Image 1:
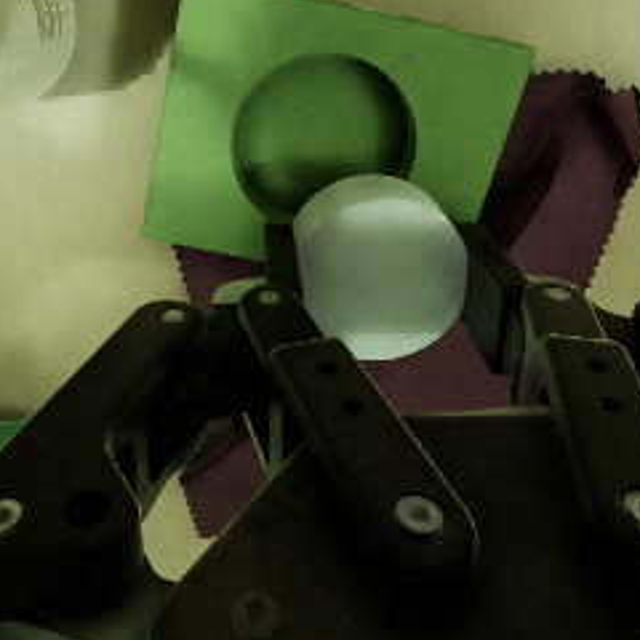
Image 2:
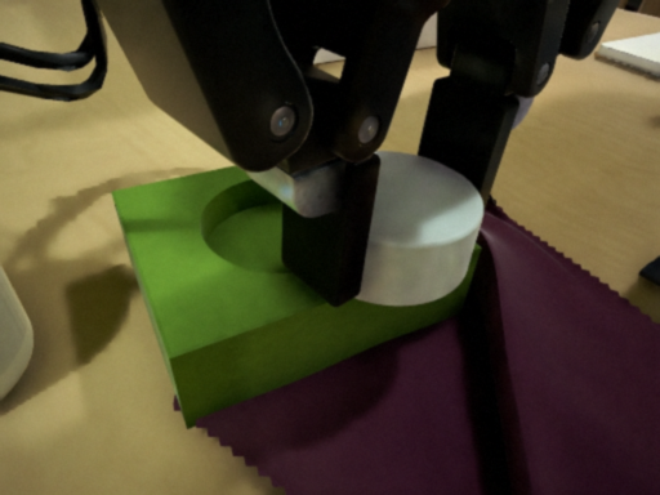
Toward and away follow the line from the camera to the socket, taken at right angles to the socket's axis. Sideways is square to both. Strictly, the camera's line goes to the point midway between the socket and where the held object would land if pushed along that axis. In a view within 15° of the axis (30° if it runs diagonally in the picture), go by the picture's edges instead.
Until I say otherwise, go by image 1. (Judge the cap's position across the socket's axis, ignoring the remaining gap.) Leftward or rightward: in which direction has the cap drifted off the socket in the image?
Rightward

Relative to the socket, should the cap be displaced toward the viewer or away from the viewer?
Toward the viewer

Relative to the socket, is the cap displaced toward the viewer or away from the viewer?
Away from the viewer
